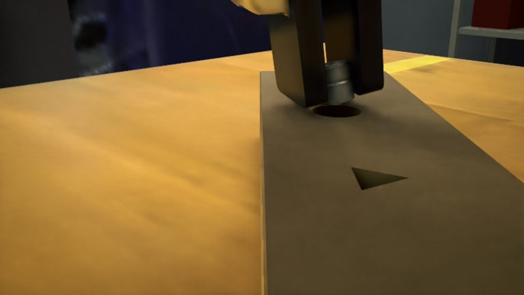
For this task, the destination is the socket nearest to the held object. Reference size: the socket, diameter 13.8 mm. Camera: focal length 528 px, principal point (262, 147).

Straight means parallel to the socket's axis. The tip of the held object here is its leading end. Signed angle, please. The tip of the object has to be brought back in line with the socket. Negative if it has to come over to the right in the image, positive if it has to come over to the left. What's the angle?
12°
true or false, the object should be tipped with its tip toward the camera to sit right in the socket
false
